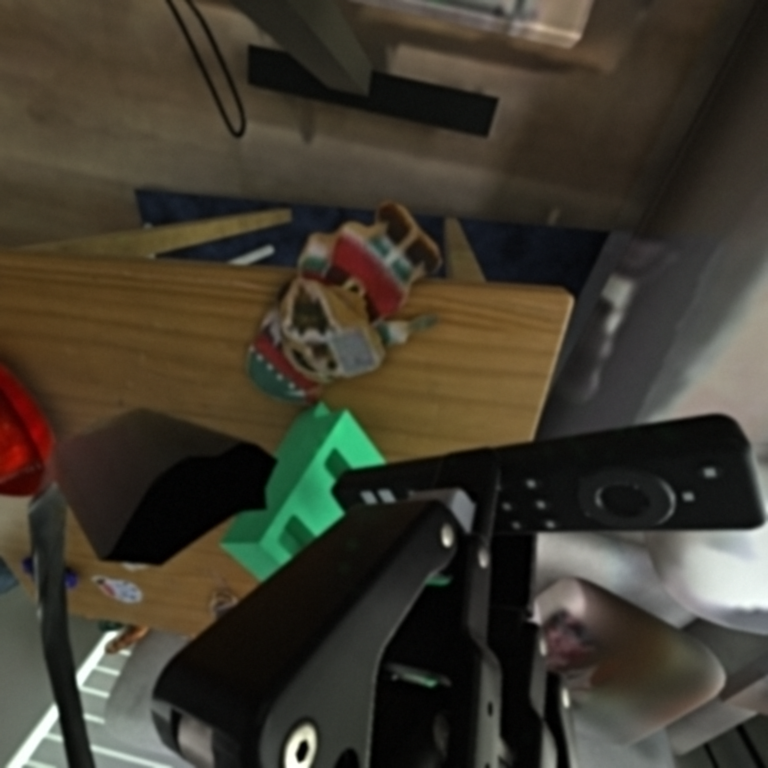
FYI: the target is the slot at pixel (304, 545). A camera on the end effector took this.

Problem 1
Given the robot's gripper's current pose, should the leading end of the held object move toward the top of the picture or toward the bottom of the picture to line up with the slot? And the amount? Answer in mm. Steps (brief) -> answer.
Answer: Leading end at (348, 502), slot at (304, 545)
Gap along the axis ≈ 26.6 mm
Pushed straight in, it lands at (313, 505)
Its miss has a component of 39.5 px toward the top of the picture
Scale that way ≈ 2.0 px/mm
Offset = 39.5 / 2.0 = 19.8 mm
So: 19.8 mm down
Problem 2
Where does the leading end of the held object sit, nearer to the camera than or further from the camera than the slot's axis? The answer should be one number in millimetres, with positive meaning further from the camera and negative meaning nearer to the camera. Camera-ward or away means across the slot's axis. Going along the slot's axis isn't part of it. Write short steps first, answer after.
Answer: Leading end at (348, 502), slot at (304, 545)
Gap along the axis ≈ 26.6 mm
Pushed straight in, it lands at (313, 505)
Its miss has a component of 8.3 px further from the camera
Scale that way ≈ 1.43 px/mm
Offset = 8.3 / 1.43 = 5.8 mm
So: 5.8
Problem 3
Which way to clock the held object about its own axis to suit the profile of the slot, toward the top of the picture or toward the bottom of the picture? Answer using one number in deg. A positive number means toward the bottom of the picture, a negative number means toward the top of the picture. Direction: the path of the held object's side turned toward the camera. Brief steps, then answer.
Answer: Across its leading end, its midline runs from (334, 480) to (363, 523)
Matched to the slot, that would run from (332, 483) to (364, 520)
So it's rolled about 7° toward the top of the picture
So: 7
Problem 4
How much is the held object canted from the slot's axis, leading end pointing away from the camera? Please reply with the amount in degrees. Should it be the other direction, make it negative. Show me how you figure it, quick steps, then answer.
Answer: Leading end at (348, 502)
50 mm back along its center line: (433, 495)
If it were straight, that would be at (433, 494)
The difference has a component of 0.5 px nearer to the camera
At about 1.18 px/mm, that's 0.5 / 1.18 = 0.4 mm
Its back end leans asin(0.4 / 50) = 0° that way
So: 0
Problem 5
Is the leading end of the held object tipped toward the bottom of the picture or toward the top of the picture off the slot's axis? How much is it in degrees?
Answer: 1 degree up
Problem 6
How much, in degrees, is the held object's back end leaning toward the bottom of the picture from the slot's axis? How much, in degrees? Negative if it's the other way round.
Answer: 1
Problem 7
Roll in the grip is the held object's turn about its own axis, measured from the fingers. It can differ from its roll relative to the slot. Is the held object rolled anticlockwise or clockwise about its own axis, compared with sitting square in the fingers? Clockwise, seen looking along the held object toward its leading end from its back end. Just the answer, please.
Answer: Clockwise
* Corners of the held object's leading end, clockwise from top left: (341, 470), (369, 512), (356, 535), (326, 491)
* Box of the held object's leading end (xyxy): [326, 470, 369, 535]
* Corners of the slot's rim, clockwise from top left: (293, 512), (329, 550), (315, 579), (275, 540)
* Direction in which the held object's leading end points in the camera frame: [-0.78, 0.25, 0.57]
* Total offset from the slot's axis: 20.6 mm
